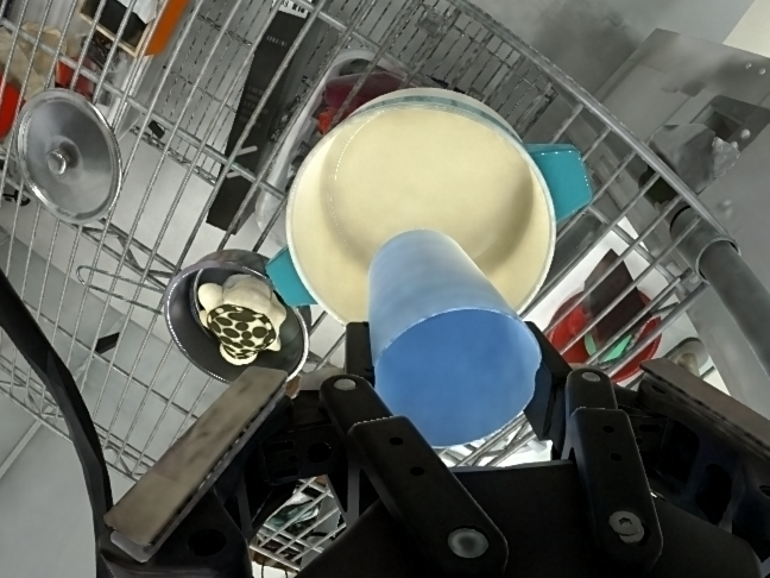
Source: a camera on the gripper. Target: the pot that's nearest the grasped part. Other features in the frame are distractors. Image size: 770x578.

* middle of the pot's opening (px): [418, 240]
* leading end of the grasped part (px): [417, 274]
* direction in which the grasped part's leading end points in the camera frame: [-0.07, -0.45, 0.89]
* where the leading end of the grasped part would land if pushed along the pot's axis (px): [424, 228]

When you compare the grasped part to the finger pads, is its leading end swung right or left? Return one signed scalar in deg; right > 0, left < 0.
-2.9

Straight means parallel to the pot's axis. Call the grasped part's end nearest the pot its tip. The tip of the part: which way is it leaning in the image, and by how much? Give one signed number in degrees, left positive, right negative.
13.3°

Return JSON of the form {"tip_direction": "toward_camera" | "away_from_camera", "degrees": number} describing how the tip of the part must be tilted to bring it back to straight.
{"tip_direction": "toward_camera", "degrees": 5.1}

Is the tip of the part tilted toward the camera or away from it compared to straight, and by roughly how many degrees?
Away from the camera, 5.1°

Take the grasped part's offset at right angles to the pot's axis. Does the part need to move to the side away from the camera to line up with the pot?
Yes

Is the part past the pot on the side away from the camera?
No
